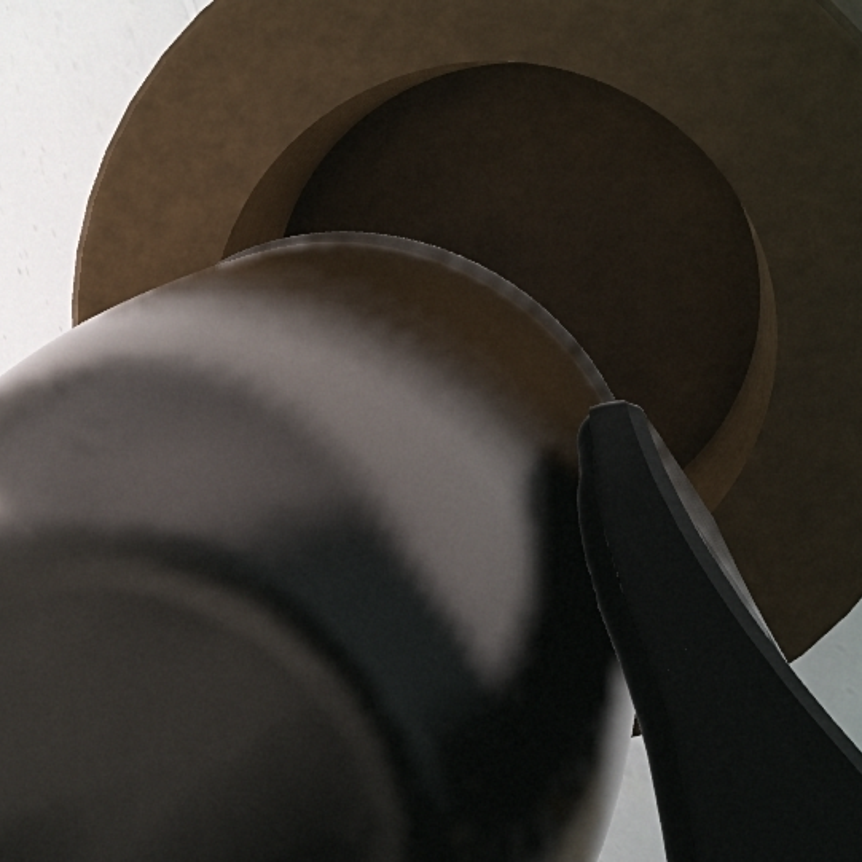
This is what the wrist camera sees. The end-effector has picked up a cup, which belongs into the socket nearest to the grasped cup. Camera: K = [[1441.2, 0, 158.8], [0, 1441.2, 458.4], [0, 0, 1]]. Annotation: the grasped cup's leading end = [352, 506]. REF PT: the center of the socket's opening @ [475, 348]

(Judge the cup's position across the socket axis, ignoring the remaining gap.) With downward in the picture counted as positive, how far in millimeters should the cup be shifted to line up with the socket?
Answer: -16.6 mm
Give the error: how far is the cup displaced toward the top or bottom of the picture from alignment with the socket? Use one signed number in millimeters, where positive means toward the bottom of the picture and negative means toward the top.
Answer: +16.6 mm
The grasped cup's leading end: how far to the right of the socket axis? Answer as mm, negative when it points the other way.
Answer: -11.5
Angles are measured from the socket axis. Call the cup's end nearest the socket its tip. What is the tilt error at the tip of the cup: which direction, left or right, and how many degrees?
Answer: Right, 2°
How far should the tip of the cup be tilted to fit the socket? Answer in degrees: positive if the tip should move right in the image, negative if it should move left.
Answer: -2°
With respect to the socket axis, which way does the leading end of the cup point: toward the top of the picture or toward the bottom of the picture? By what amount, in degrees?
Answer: 4° up
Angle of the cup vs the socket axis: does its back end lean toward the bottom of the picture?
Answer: Yes
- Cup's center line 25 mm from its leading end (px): [297, 584]
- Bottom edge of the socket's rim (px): [460, 609]
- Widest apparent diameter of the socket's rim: 567 px
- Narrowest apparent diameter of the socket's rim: 548 px
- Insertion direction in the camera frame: [0.32, -0.25, 0.91]
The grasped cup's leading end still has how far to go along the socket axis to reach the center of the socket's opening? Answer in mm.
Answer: Can't tell exactly from nearly end-on: about 6 to 27 mm. A look from the side would settle it.
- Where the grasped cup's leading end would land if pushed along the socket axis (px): [386, 460]
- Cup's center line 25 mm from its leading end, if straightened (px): [306, 569]
